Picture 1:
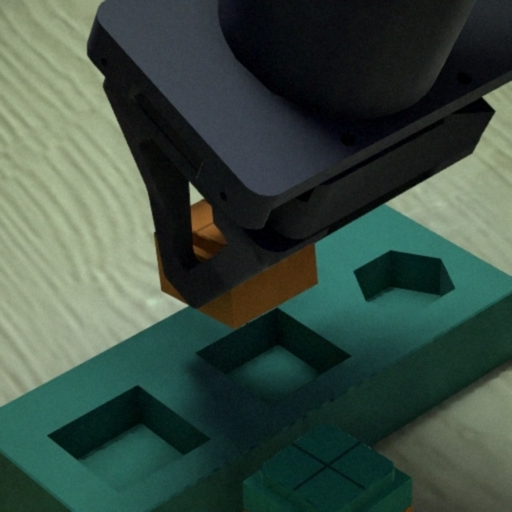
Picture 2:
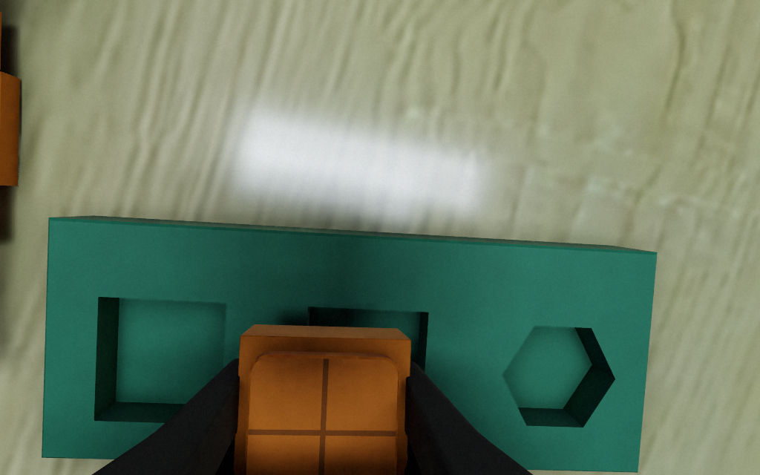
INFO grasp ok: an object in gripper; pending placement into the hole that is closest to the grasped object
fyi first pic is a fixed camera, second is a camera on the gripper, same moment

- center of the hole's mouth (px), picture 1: (273, 354)
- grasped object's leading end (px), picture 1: (239, 287)
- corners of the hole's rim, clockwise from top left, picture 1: (194, 353), (277, 307), (352, 356), (269, 405)
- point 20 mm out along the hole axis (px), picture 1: (271, 300)
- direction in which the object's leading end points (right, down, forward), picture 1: [0.09, 0.86, 0.50]
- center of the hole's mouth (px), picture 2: (365, 369)
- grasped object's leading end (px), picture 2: (323, 400)
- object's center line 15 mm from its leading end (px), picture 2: (323, 418)
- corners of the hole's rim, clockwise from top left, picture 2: (307, 306), (428, 312), (420, 430), (301, 427)
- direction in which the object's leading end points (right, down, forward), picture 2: [-0.10, 0.05, 0.99]
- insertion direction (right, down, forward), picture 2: [-0.07, -0.06, 1.00]
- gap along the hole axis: 29 mm
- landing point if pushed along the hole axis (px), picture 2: (326, 362)
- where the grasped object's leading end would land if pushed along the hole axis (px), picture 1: (242, 367)
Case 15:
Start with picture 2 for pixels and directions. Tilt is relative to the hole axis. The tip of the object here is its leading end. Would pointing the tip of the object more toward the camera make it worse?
No
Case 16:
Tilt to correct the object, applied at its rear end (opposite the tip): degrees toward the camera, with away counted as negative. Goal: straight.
-6°
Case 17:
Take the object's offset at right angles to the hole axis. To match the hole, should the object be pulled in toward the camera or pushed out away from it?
Pushed out
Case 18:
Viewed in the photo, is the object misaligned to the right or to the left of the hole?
Left
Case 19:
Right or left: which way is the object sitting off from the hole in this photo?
left
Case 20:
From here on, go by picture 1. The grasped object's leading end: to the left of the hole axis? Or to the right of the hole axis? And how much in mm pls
9 mm left
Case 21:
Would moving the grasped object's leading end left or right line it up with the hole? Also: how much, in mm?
9 mm right
